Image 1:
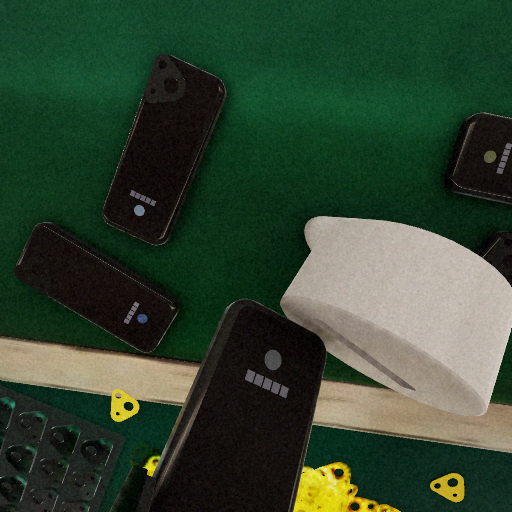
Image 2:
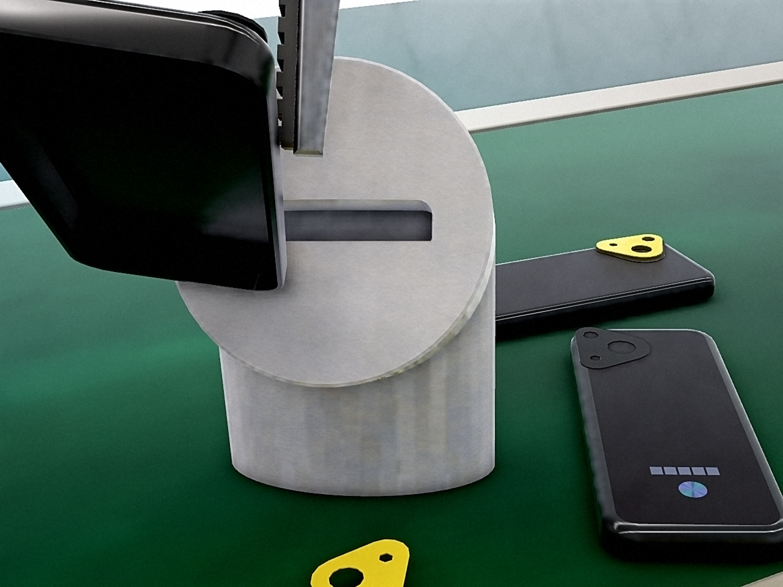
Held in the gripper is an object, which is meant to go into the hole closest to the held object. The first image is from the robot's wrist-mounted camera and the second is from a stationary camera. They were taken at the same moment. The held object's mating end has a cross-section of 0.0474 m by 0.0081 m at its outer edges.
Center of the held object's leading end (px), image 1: (282, 317)
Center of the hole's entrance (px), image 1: (362, 354)
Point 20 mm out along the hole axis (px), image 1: (339, 402)
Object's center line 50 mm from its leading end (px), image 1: (239, 454)
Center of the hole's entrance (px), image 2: (325, 220)
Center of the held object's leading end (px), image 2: (183, 266)
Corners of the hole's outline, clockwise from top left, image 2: (222, 199), (432, 198), (432, 241), (221, 241)
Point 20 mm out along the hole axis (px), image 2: (309, 209)
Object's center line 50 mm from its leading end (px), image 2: (154, 191)
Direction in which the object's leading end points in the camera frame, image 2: [-0.08, 0.25, 0.96]
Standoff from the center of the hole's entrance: 4.7 mm
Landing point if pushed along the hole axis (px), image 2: (189, 267)
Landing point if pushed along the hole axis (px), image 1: (288, 308)
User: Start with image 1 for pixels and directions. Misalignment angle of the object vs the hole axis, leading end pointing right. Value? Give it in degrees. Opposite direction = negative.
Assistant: -14
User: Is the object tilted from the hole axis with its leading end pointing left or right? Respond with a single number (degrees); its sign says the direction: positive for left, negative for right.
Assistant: 14
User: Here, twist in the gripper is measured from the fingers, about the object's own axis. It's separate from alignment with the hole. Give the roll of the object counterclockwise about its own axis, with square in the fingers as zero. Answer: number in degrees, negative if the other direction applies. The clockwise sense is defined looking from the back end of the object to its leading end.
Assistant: -6
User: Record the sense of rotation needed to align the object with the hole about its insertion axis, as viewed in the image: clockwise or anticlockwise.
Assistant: anticlockwise
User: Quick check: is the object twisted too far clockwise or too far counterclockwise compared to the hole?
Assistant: clockwise
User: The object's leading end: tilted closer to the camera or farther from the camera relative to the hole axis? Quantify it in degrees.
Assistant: Farther, 7°
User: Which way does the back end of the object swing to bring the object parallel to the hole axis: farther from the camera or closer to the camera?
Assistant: Farther
